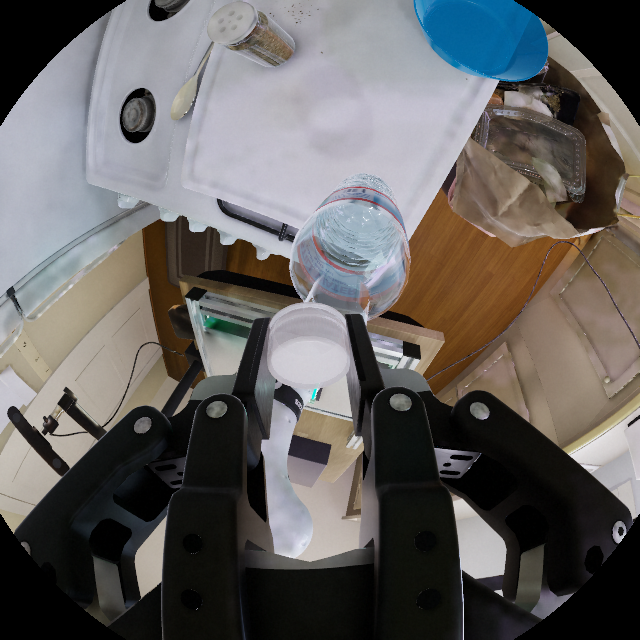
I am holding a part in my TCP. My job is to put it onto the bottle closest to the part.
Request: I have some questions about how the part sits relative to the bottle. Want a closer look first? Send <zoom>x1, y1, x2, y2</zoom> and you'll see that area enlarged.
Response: <zoom>230, 260, 430, 460</zoom>
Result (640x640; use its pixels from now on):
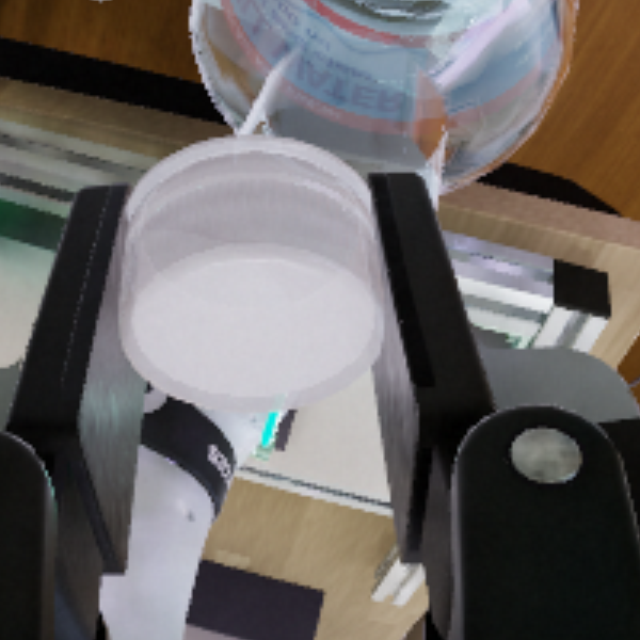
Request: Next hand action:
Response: Tilt the part's rear end 15 deg left, pivoting on its leading end. Shift the part 0.71 cm right and 0.26 cm towards the camera. Then guide it straight on.
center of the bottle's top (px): [332, 192]
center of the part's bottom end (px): [251, 236]
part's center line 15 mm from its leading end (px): [254, 344]
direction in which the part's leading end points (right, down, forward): [-0.05, -0.66, 0.75]
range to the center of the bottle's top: 9.5 cm
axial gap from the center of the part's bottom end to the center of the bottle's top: 0.82 cm
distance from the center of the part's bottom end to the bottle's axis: 0.76 cm
